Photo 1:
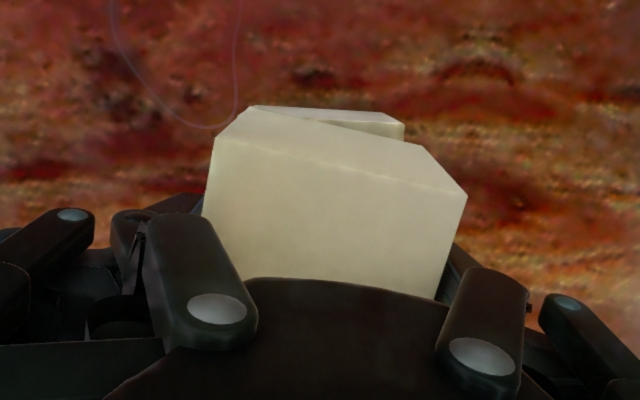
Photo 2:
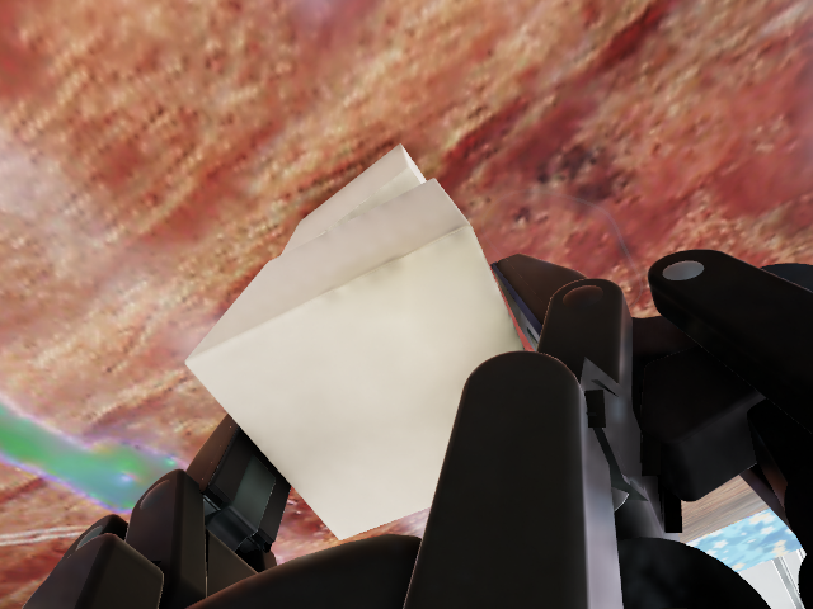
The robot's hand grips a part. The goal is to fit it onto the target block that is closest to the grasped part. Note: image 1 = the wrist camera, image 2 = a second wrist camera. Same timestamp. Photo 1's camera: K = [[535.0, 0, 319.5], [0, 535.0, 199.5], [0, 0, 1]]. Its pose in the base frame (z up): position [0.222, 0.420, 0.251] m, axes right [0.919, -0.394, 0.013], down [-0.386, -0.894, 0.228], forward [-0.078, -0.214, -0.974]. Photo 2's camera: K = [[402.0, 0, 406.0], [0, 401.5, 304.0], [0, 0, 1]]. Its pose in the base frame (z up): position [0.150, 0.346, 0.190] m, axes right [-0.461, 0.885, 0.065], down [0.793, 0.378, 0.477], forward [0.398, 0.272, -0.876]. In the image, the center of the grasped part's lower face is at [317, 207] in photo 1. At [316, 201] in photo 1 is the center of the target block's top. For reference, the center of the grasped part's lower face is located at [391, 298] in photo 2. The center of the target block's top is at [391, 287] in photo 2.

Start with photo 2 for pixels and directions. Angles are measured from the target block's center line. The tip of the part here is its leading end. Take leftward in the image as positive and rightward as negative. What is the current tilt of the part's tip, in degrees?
-1.8°

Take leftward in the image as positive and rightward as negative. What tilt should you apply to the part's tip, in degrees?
1.8°

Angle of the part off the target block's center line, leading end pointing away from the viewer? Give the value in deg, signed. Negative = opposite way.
3.7

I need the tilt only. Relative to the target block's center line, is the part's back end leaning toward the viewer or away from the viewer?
toward

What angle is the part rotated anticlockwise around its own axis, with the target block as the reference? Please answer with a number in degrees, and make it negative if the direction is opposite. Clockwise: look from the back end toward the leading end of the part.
-9.7

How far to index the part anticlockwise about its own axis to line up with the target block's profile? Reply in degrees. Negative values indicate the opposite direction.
9.7
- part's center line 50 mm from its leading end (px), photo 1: [316, 266]
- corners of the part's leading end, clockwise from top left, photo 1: [249, 104], [423, 145], [377, 299], [218, 265]
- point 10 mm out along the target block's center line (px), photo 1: [316, 208]
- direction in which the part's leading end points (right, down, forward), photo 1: [0.00, -0.30, 0.96]
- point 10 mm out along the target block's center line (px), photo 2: [392, 300]
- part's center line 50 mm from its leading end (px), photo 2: [390, 386]
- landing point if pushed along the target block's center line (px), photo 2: [390, 287]
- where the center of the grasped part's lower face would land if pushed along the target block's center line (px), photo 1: [317, 202]

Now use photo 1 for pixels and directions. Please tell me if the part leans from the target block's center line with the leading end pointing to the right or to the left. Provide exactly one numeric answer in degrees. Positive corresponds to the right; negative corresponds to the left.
0.8
